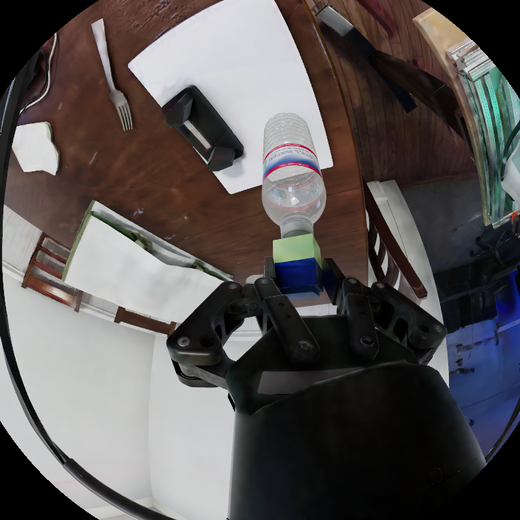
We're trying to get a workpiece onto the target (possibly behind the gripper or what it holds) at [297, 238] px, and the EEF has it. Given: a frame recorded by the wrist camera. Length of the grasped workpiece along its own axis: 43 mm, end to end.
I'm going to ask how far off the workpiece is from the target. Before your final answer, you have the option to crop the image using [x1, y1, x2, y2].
[260, 220, 360, 320]
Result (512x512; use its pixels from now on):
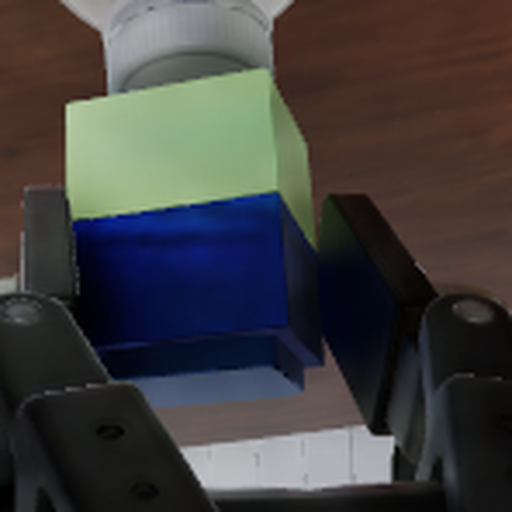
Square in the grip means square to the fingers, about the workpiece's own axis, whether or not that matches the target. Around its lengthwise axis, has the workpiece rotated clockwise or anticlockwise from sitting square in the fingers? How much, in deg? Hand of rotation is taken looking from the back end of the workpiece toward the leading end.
26° anticlockwise
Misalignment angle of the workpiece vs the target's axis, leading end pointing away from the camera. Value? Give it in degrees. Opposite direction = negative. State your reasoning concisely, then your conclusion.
Leading end at [193, 125]
30 mm back along its center line: [202, 305]
If it were straight, that would be at [202, 296]
The difference has a component of 10.7 px further from the camera
At about 2.55 px/mm, that's 10.7 / 2.55 = 4.2 mm
Its back end leans asin(4.2 / 30) = 8° that way, so its leading end points nearer to the camera
Answer: -8
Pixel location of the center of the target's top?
[192, 95]
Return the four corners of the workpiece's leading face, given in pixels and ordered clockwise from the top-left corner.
[64, 103], [266, 66], [307, 145], [132, 172]
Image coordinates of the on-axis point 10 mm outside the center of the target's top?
[195, 147]
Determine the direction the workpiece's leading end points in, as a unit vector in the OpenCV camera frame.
[0.01, -0.94, 0.34]
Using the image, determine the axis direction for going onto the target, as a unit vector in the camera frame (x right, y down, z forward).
[0.03, -0.88, 0.47]
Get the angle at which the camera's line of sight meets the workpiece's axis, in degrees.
66
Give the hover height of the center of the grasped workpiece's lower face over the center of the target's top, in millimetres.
5.6
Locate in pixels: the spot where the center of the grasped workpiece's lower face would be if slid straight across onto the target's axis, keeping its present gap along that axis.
[194, 123]
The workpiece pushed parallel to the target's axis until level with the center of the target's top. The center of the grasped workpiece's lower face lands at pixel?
[191, 96]
